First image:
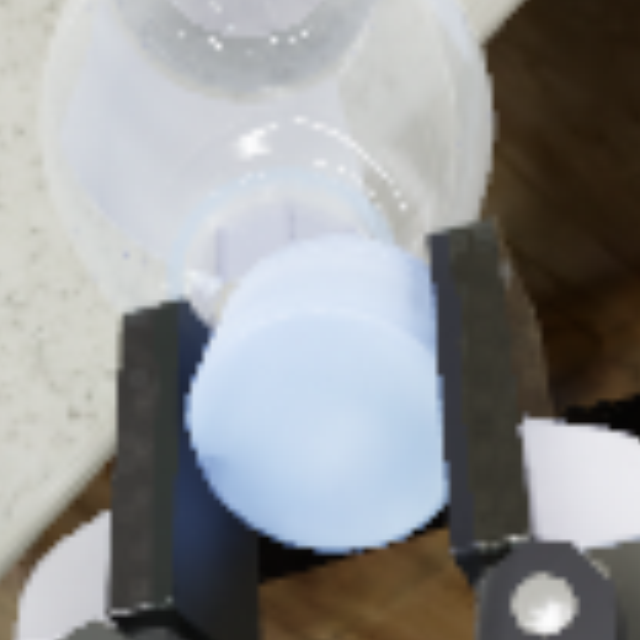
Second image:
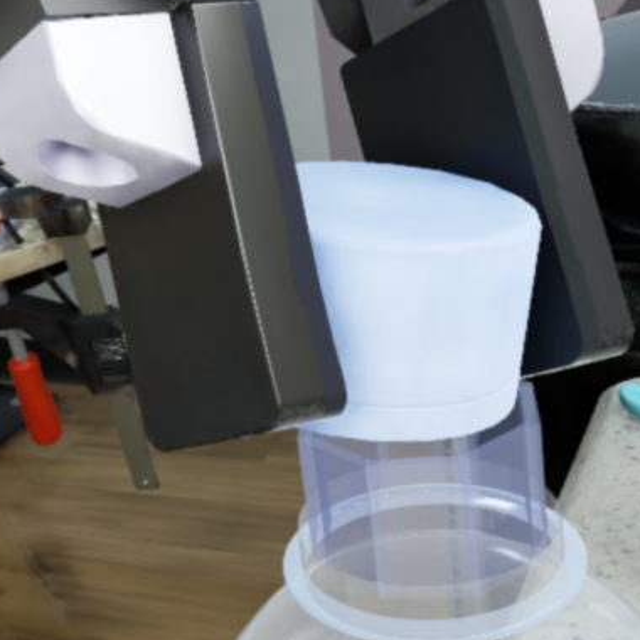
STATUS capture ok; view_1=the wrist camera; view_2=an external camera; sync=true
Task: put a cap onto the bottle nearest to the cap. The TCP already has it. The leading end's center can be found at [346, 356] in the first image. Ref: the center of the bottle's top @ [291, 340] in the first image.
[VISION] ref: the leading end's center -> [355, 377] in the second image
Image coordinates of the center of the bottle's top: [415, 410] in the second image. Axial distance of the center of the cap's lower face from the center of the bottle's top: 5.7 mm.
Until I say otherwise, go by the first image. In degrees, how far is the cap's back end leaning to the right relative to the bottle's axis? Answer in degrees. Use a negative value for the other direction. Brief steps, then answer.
Leading end at [346, 356]
10 mm back along its center line: [335, 397]
If it were straight, that would be at [355, 400]
The difference has a component of 18.8 px to the left
At about 9.2 px/mm, that's 18.8 / 9.2 = 2.0 mm
Its back end leans asin(2.0 / 10) = 12° that way, so its leading end points to the right
Answer: -12
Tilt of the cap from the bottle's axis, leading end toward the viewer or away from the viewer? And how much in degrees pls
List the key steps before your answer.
Leading end at [346, 356]
10 mm back along its center line: [335, 397]
If it were straight, that would be at [355, 400]
The difference has a component of 5.3 px toward the viewer
At about 7.84 px/mm, that's 5.3 / 7.84 = 0.7 mm
Its back end leans asin(0.7 / 10) = 4° that way, so its leading end points away from the viewer
Answer: away, 4°
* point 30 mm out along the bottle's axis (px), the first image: [307, 485]
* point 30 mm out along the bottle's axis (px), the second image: [386, 124]
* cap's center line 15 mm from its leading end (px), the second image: [373, 232]
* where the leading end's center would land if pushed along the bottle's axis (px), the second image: [361, 428]
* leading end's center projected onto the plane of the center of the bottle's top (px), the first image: [342, 332]
